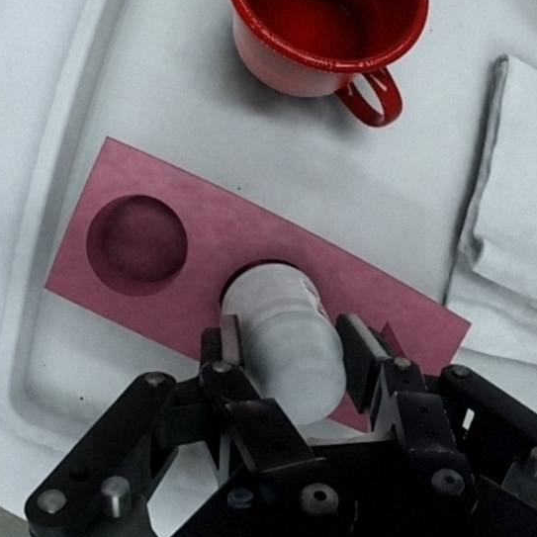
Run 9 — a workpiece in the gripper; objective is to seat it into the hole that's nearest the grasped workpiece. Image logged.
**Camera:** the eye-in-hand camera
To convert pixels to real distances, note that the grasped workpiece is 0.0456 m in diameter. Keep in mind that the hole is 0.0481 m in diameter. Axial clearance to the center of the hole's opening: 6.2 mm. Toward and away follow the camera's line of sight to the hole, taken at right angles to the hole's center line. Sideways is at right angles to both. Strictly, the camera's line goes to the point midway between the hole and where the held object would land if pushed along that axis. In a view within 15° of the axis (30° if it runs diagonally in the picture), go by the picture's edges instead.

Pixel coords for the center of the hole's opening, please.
[268, 309]

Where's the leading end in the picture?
[271, 311]

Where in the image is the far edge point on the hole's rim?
[288, 352]

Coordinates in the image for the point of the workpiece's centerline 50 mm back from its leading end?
[292, 362]

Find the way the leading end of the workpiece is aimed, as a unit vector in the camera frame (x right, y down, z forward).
[0.01, -0.33, 0.94]

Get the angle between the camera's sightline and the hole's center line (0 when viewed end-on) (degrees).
16 deg

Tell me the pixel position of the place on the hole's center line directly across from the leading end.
[270, 312]

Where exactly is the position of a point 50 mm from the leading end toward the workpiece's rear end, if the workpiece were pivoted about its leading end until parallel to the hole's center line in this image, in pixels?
[287, 348]

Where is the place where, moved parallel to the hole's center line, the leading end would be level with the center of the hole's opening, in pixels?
[269, 307]

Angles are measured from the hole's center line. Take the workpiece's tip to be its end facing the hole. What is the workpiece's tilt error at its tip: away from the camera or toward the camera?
The tip is off by 7° toward the camera.

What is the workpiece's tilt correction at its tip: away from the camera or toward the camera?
The tip needs 7° away from the camera.

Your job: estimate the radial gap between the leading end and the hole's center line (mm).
0.8 mm
